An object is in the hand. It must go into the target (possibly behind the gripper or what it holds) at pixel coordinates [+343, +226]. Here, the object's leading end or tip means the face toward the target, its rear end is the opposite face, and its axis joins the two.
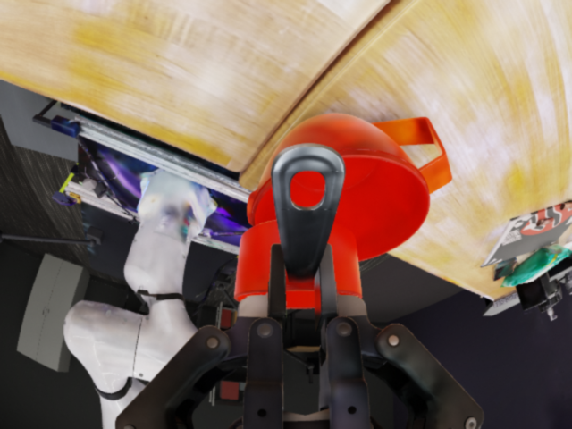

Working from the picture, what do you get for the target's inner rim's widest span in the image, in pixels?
175 px
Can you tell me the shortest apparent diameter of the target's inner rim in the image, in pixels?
103 px
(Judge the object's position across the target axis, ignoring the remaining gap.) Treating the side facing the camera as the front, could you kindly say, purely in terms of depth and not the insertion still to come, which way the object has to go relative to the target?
Toward the front
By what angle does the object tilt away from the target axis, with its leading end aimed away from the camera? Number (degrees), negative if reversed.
-9
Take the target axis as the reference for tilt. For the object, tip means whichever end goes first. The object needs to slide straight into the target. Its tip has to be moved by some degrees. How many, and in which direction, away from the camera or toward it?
9 degrees, away from the camera.
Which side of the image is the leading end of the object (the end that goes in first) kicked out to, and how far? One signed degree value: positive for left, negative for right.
-2°
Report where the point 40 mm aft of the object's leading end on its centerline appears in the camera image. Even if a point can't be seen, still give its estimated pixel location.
(298, 295)
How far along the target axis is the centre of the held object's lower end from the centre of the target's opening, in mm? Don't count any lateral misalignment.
9.1 mm
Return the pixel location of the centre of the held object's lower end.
(297, 243)
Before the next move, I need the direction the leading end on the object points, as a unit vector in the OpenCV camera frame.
[0.01, -0.88, 0.47]
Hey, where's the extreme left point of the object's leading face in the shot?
(243, 245)
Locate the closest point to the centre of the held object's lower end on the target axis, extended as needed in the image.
(344, 236)
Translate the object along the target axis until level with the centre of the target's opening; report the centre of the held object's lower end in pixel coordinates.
(297, 233)
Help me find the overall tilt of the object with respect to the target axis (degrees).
9 deg
